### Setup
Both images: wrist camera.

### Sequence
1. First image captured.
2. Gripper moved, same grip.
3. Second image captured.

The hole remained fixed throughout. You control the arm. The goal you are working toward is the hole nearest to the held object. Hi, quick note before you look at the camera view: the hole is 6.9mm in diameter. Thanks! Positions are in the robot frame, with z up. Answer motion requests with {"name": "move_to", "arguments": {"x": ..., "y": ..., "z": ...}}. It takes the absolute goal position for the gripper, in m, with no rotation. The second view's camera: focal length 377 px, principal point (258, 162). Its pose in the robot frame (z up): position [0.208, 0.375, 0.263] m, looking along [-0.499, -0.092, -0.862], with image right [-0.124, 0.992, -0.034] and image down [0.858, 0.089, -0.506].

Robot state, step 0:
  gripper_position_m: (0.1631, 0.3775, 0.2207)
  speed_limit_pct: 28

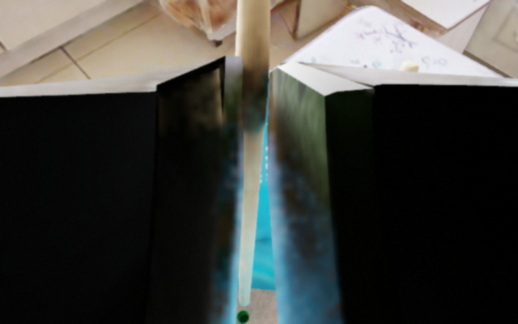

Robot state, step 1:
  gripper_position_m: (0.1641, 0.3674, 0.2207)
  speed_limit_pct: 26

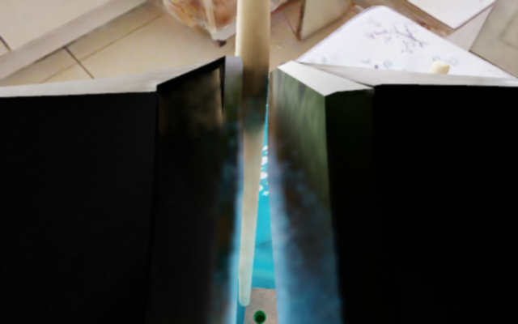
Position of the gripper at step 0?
(0.1631, 0.3775, 0.2207)
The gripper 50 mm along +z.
{"name": "move_to", "arguments": {"x": 0.1641, "y": 0.3674, "z": 0.2707}}
